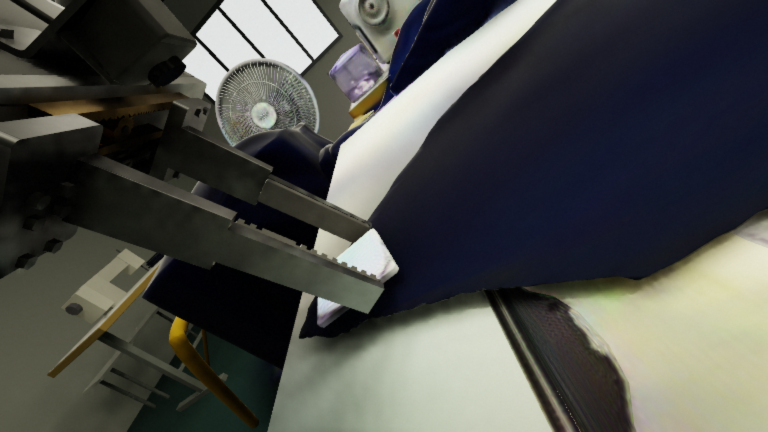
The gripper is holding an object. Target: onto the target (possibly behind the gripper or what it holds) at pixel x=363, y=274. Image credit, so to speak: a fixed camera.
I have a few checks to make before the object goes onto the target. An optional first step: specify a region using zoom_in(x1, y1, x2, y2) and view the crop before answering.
zoom_in(230, 180, 460, 410)
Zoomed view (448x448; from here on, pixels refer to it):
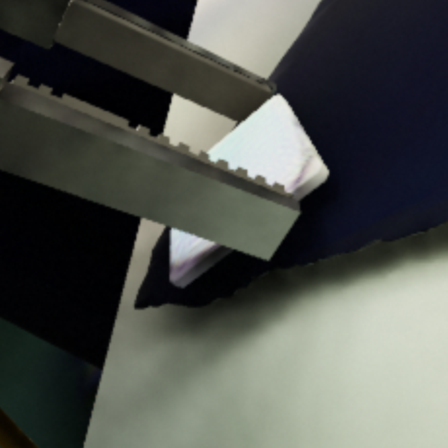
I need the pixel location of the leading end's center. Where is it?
x=244, y=182
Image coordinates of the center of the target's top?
x=259, y=183
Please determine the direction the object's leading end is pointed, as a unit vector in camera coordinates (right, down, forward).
[0.64, 0.66, 0.39]
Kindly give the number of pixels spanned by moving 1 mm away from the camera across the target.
2.0
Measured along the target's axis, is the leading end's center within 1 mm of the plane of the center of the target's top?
No
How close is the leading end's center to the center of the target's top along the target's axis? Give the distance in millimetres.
3 mm
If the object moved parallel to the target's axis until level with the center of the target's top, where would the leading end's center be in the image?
x=252, y=190
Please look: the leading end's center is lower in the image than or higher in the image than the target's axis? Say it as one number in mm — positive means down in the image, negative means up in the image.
2
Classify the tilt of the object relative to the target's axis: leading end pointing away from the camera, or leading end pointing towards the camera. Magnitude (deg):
0 degrees
